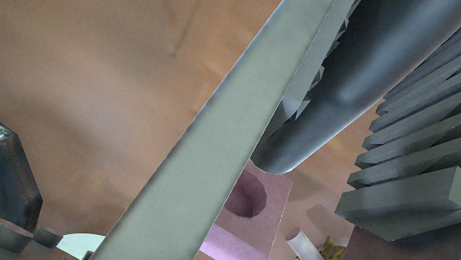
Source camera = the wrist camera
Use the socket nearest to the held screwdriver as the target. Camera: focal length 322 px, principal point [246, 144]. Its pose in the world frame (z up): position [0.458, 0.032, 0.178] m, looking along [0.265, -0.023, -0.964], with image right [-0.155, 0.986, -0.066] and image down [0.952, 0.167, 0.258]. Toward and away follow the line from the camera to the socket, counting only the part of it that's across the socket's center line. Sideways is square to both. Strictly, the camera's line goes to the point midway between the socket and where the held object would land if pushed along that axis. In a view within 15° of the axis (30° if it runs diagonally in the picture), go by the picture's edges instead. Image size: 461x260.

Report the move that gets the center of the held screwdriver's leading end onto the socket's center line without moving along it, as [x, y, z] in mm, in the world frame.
[-2.2, 4.9, -7.2]
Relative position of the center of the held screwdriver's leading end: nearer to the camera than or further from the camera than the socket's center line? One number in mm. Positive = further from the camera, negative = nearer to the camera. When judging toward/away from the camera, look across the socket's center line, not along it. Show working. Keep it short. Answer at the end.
Leading end at [268, 152], socket at [242, 191]
Gap along the axis ≈ 33.2 mm
Pushed straight in, it lands at [227, 201]
Its miss has a component of 17.6 px nearer to the camera
Scale that way ≈ 2.01 px/mm
Offset = 17.6 / 2.01 = 8.8 mm
Answer: -8.8
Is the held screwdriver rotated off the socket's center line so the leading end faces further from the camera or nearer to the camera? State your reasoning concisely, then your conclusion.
If it were straight, the held screwdriver would be seen about 48° from end-on
It's seen about 37° from end-on
Its back end leans 48 - 37 = 11° nearer to the camera, so its leading end points further from the camera
Answer: Further
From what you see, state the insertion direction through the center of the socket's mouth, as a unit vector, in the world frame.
[0.81, -0.34, -0.48]
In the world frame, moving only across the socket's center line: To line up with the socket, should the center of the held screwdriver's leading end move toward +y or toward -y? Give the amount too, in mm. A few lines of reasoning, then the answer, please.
Move to the right ≈ 1.9 mm, along [0.47, 0.86, 0.19]
Move further from the camera ≈ 8.8 mm, along [-0.35, 0.38, -0.86]
y: 1.9 × 0.86 + 8.8 × 0.38 = 5.0 mm
Answer: +y, 5.0 mm
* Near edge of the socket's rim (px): [227, 209]
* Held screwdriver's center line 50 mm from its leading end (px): [373, 32]
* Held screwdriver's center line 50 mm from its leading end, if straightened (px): [382, 14]
